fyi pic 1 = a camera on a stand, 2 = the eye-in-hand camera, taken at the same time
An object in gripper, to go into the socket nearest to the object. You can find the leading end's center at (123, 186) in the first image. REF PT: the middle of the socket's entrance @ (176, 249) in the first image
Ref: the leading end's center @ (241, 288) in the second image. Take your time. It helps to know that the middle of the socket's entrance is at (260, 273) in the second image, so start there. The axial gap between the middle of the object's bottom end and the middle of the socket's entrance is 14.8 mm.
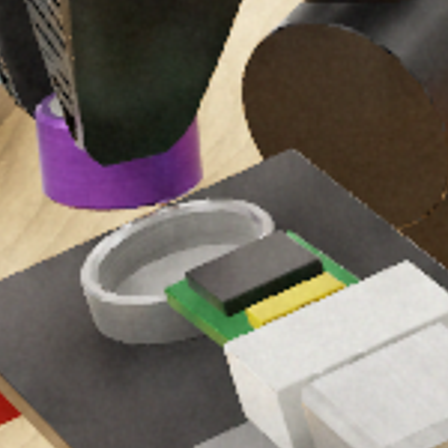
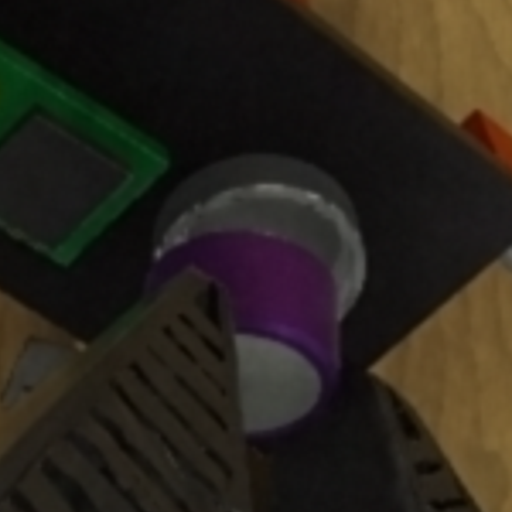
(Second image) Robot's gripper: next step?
Swing the object's back end 8° to the right and 11° toward the viewer, pivoting on its leading end. Move the object 2 mm to the right and 11 mm away from the viewer. Then guide it straight in.
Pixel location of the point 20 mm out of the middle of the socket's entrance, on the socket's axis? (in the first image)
(127, 97)
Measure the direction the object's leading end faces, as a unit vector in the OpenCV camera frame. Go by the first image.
[0.09, 0.93, 0.35]
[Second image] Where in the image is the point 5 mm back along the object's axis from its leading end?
(239, 335)
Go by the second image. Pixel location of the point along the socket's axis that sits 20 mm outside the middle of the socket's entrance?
(278, 419)
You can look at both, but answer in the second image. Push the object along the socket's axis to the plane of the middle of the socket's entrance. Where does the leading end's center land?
(231, 190)
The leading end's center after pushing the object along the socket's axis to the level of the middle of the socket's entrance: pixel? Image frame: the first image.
(160, 299)
